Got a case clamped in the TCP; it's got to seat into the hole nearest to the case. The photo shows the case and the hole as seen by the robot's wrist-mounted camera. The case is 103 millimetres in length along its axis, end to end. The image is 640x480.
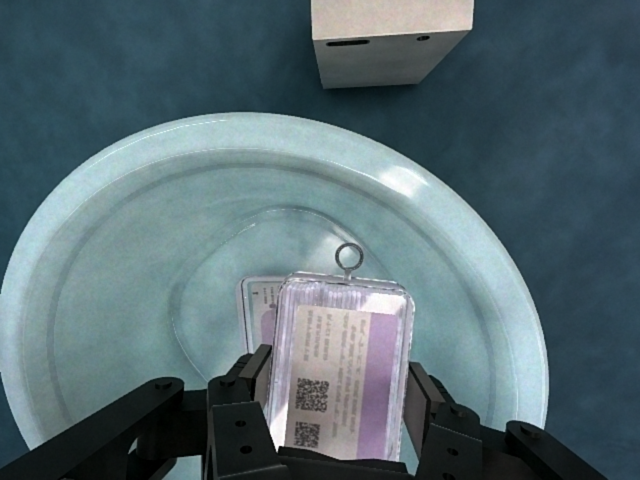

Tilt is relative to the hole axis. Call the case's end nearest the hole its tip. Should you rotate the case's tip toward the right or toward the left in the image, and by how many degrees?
Toward the left, 7°
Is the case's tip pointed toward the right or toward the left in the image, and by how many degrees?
Toward the right, 7°
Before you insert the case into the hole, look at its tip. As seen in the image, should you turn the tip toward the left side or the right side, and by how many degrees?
The left side, 7 degrees
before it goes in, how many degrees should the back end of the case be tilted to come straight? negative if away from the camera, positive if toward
-13°
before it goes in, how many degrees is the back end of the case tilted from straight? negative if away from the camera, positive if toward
+13°
